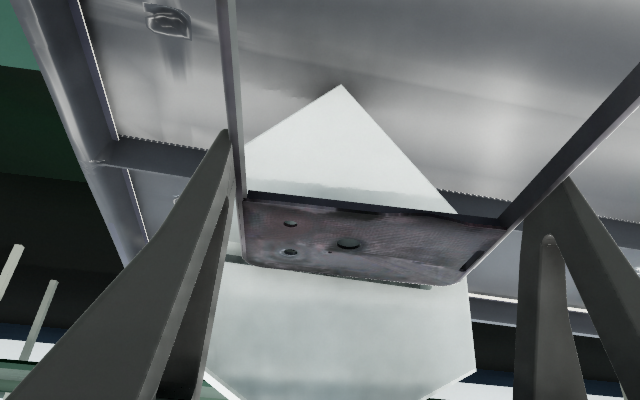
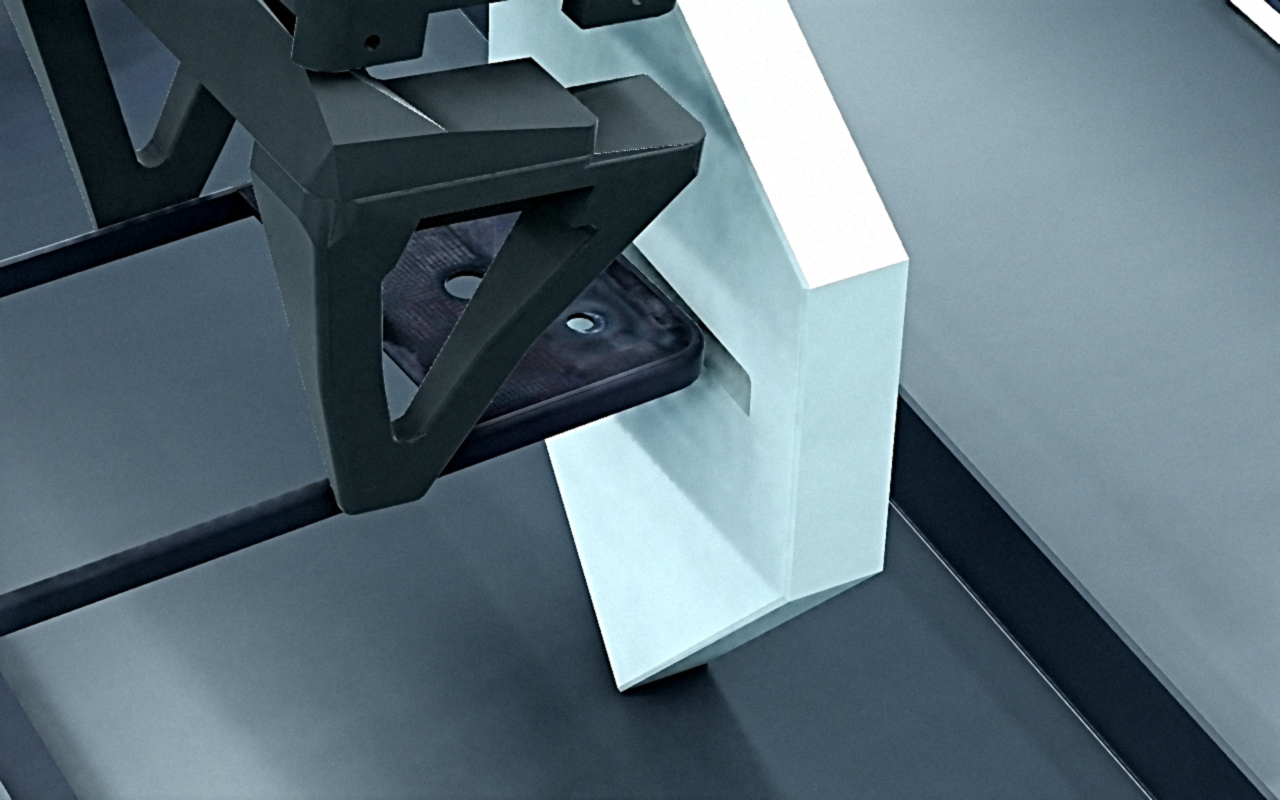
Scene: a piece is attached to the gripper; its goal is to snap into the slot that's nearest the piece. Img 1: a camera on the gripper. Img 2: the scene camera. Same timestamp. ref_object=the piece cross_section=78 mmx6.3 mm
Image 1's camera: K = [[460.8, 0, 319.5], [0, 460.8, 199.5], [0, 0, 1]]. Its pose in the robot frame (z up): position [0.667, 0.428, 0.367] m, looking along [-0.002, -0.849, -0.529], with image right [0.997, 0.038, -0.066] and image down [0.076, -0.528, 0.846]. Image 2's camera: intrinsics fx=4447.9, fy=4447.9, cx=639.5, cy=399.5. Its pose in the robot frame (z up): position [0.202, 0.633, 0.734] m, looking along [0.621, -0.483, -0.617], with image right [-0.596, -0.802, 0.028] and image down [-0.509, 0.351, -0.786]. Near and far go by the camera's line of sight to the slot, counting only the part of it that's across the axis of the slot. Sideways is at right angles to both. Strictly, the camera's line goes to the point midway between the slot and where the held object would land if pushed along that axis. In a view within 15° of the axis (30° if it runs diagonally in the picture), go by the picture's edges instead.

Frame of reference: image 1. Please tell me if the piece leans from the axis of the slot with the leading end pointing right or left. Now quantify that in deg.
Right, 4°
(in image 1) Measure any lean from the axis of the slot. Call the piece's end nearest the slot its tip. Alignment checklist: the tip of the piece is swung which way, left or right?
right
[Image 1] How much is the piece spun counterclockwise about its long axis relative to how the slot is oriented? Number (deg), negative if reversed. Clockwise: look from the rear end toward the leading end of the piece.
0
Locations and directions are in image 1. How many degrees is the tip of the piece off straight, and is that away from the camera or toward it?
3°, away from the camera
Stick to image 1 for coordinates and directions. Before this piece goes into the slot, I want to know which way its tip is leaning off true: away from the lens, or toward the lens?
Away from the lens
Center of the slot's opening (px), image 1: (329, 266)
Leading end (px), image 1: (350, 270)
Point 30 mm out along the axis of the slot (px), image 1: (348, 229)
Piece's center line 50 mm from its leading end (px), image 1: (379, 200)
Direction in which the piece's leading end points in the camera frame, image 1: [-0.10, 0.51, 0.85]
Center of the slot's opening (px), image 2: (633, 263)
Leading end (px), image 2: (593, 236)
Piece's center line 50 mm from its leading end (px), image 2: (331, 325)
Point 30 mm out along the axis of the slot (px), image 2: (470, 311)
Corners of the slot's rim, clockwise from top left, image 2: (524, 118), (751, 377), (749, 417), (523, 158)
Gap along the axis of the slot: 3.9 mm
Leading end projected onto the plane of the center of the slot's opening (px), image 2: (614, 230)
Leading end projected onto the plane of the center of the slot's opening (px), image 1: (347, 274)
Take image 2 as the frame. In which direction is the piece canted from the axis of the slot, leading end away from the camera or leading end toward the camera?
Away
